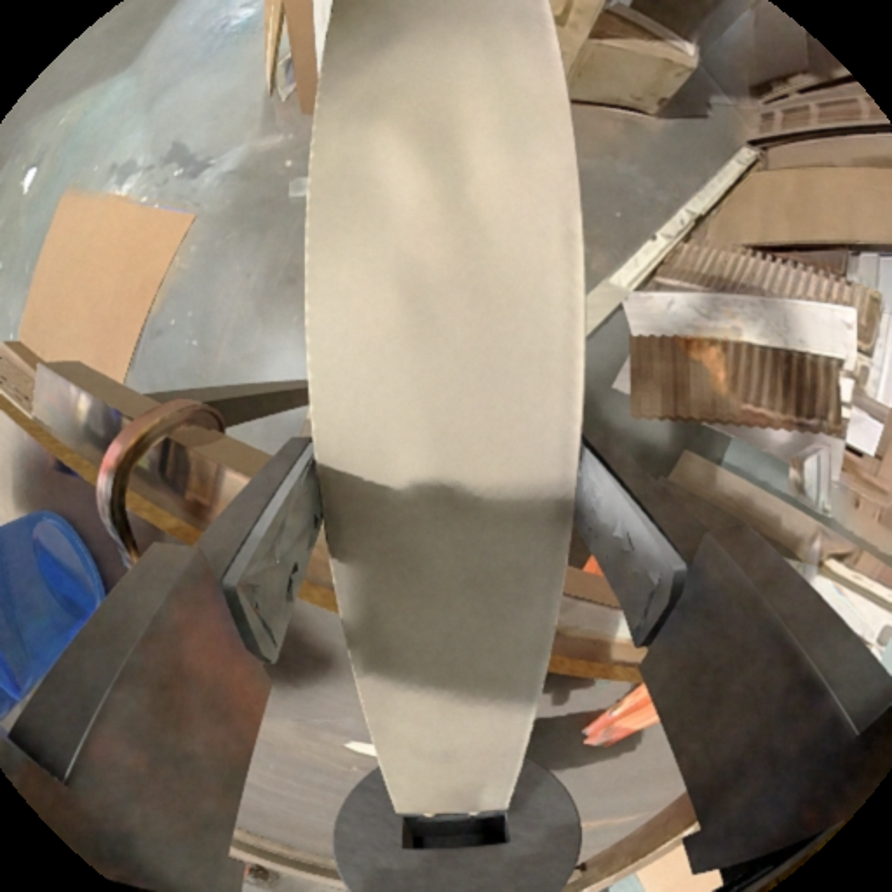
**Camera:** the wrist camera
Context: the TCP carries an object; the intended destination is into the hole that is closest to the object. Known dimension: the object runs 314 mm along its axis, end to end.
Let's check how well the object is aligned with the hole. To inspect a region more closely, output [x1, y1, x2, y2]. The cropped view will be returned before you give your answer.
[260, 452, 700, 892]
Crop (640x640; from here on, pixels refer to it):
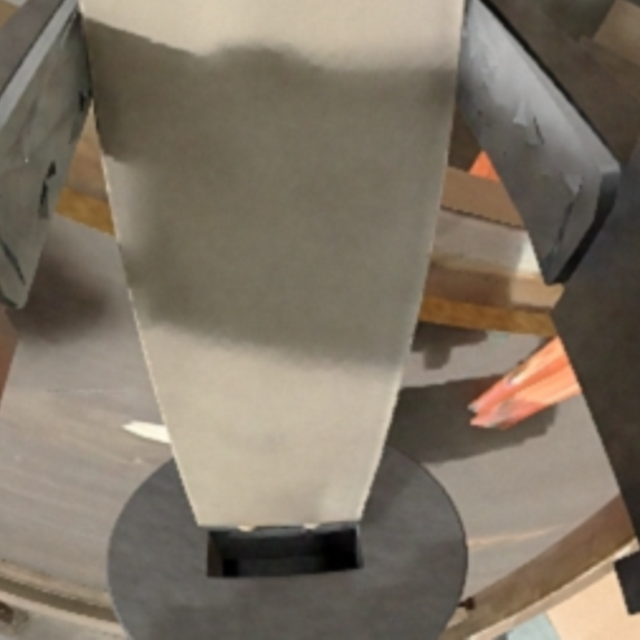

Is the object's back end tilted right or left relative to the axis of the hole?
right

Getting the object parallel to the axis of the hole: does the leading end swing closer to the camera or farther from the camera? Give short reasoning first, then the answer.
Leading end at (278, 519)
50 mm back along its center line: (278, 457)
If it were straight, that would be at (262, 446)
The difference has a component of 13.6 px closer to the camera
At about 3.08 px/mm, that's 13.6 / 3.08 = 4.4 mm
Its back end leans asin(4.4 / 50) = 5° that way, so its leading end points farther from the camera
=> closer

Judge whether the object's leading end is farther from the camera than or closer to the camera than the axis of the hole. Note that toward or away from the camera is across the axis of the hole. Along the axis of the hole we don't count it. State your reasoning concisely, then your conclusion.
Leading end at (278, 519), hole at (283, 552)
Gap along the axis ≈ 19.6 mm
Pushed straight in, it lands at (283, 540)
Its miss has a component of 12.0 px farther from the camera
Scale that way ≈ 2.39 px/mm
Offset = 12.0 / 2.39 = 5.0 mm
=> farther
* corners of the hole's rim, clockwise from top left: (208, 530), (356, 521), (364, 568), (206, 577)
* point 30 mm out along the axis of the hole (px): (275, 520)
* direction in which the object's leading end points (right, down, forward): [0.01, 0.96, 0.26]
